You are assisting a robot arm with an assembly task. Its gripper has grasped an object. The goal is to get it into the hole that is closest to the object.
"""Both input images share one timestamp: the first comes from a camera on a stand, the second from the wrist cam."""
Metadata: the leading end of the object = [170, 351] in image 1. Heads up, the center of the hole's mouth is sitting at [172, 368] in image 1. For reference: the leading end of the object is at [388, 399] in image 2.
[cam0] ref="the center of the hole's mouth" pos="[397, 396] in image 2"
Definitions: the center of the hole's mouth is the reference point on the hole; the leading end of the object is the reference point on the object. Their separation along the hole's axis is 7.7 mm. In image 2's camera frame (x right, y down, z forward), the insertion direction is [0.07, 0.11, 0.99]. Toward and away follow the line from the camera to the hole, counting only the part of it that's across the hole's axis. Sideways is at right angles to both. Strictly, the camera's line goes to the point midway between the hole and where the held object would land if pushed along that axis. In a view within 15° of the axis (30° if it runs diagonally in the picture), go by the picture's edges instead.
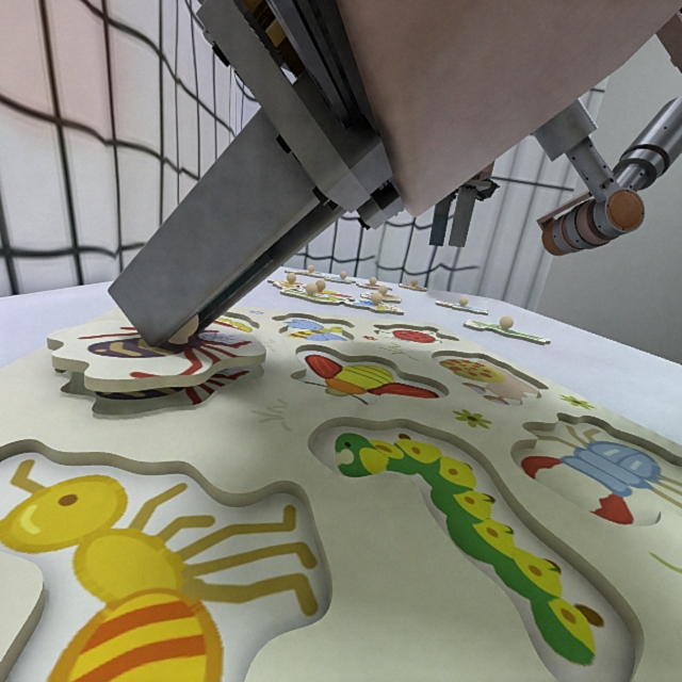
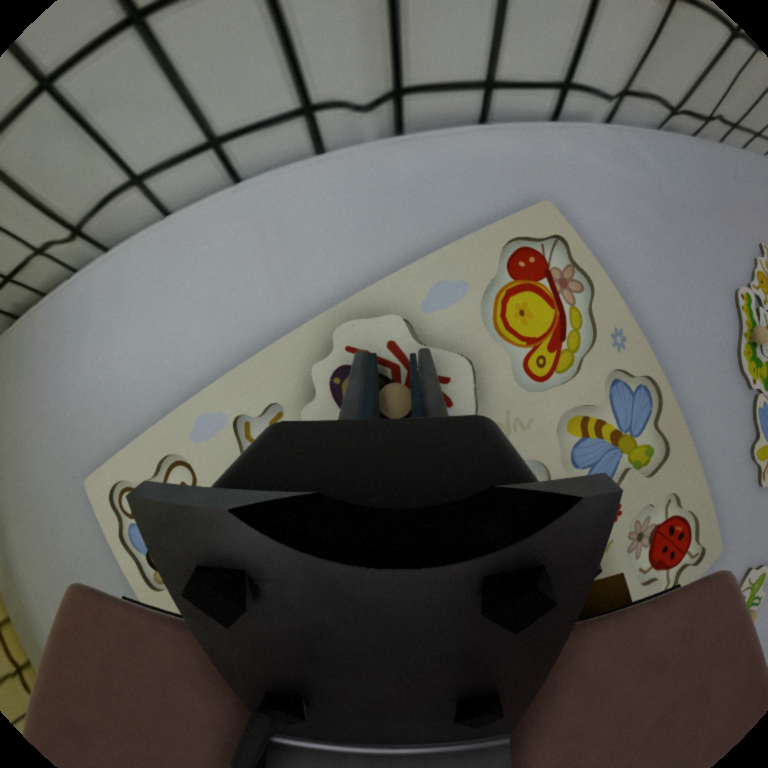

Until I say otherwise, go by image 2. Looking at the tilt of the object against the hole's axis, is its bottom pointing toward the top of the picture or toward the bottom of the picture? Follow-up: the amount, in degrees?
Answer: 1° up

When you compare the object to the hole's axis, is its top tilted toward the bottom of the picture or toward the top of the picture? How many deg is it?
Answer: 1° down

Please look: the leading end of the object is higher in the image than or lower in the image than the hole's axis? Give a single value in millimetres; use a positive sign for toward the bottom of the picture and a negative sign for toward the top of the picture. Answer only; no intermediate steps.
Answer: +1.9

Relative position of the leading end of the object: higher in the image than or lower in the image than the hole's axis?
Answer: Lower

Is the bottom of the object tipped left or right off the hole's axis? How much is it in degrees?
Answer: 1° left

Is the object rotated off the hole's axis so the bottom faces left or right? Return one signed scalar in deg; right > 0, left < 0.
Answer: -1
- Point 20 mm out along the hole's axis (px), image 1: [172, 313]
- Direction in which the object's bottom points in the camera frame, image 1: [-0.17, 0.95, 0.26]
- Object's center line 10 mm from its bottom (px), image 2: [387, 398]
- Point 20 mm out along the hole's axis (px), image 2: [396, 391]
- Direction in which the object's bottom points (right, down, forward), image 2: [0.05, 0.09, 1.00]
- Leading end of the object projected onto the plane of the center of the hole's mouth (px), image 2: [389, 401]
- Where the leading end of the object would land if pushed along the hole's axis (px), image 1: [170, 372]
